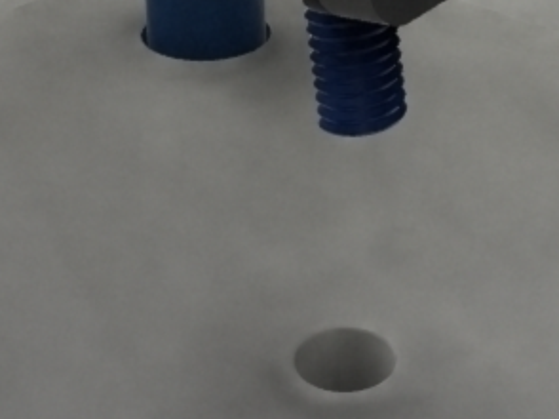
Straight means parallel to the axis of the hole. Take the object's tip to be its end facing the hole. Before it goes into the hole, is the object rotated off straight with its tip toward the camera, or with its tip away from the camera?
It's rotated with its tip toward the camera.
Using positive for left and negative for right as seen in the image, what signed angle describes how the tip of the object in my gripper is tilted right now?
-7.0°
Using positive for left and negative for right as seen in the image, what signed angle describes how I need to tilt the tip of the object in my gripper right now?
7.0°
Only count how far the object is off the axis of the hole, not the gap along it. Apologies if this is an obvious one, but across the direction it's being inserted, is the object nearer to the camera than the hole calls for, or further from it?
further
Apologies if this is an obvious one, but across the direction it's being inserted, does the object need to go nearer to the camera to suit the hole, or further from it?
nearer
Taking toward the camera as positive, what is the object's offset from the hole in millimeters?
-5 mm
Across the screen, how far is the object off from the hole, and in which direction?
1 mm to the right
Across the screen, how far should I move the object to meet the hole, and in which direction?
1 mm to the left
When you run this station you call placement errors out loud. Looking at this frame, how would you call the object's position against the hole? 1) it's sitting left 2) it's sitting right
2
